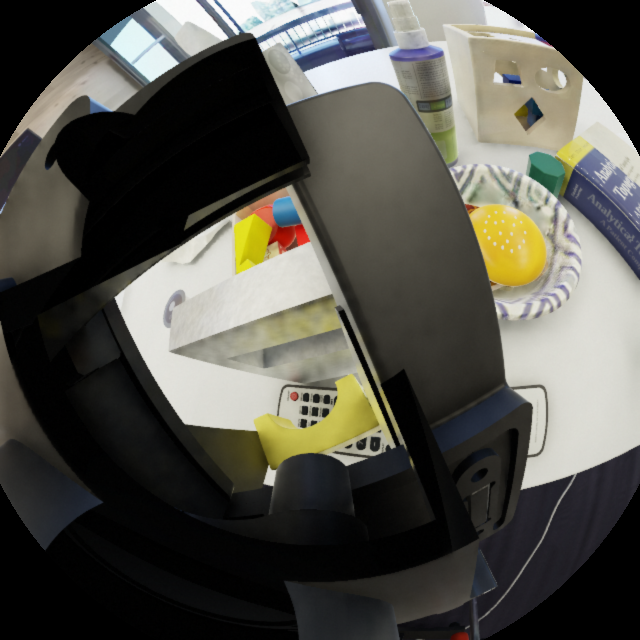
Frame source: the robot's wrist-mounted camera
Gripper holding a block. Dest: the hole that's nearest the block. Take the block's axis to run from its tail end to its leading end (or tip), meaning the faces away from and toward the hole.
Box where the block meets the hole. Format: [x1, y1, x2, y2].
[130, 270, 390, 530]
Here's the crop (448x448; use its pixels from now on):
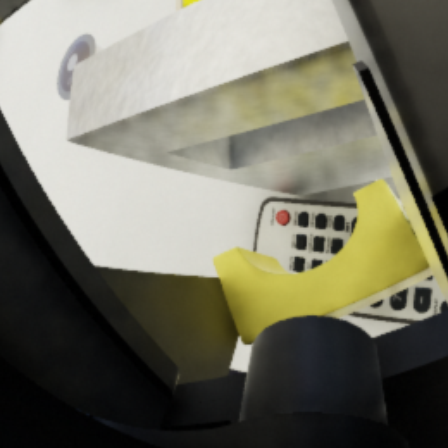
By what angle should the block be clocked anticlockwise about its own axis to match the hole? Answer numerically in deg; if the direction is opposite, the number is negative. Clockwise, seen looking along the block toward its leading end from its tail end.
8
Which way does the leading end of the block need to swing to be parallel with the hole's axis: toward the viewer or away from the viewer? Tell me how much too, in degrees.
Toward, 14°
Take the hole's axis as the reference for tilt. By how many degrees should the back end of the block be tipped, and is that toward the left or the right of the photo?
14°, toward the left.
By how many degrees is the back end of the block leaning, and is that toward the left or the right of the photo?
14°, toward the right.
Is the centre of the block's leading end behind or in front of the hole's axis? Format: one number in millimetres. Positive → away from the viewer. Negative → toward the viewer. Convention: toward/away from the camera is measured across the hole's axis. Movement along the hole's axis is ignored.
24
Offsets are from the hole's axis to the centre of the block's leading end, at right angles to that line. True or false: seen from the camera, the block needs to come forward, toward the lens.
True
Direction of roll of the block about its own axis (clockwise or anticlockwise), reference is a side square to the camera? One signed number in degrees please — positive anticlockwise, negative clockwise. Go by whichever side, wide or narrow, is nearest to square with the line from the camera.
15
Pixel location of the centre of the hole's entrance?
(283, 142)
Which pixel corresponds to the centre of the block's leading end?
(309, 228)
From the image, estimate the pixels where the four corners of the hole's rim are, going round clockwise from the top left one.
(165, 152), (366, 97), (403, 128), (230, 169)
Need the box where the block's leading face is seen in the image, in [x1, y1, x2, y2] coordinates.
[210, 174, 398, 267]
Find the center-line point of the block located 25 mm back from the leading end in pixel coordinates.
(338, 299)
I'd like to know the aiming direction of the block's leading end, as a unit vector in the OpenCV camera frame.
[-0.36, -0.75, 0.56]
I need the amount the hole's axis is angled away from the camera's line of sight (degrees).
74°
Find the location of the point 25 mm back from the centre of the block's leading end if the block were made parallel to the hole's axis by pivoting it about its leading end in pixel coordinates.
(318, 304)
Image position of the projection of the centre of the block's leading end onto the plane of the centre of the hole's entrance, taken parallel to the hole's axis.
(301, 160)
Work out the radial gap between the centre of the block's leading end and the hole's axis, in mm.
25 mm
